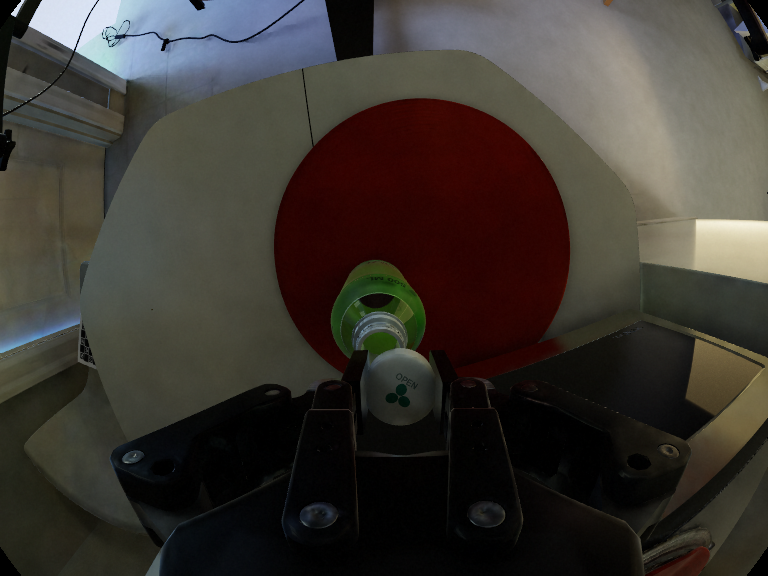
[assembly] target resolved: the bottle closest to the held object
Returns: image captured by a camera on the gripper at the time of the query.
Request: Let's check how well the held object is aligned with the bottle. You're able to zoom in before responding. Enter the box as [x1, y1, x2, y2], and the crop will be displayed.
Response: [320, 300, 450, 430]
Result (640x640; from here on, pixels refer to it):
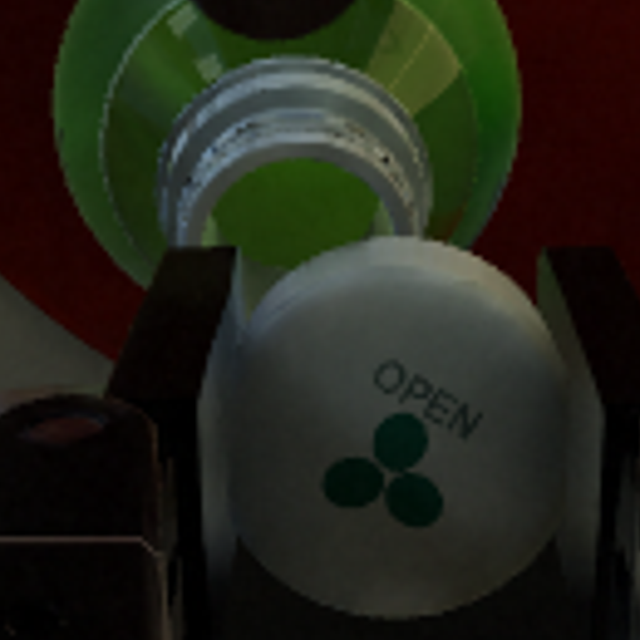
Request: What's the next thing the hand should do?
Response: Tilt the held object's back end 3° to the right and 12° away from the viewer, pivoting on its leading end. Shift the held object 7 mm to the left and 5 mm toward the viewer. Then guide it straight on.
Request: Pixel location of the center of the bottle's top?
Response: x=299, y=252
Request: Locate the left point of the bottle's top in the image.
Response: x=181, y=268
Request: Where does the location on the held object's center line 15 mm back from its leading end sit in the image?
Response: x=395, y=443
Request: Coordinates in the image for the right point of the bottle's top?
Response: x=417, y=235
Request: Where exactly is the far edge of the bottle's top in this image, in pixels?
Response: x=315, y=359
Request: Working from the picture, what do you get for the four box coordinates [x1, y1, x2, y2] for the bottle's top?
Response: [183, 141, 415, 358]
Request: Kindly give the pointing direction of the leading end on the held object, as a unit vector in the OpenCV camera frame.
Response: [0.05, 0.05, 1.00]
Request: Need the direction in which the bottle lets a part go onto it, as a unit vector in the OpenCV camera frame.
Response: [-0.04, -0.16, 0.99]
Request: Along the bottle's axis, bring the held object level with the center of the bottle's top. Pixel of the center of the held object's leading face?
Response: x=372, y=284
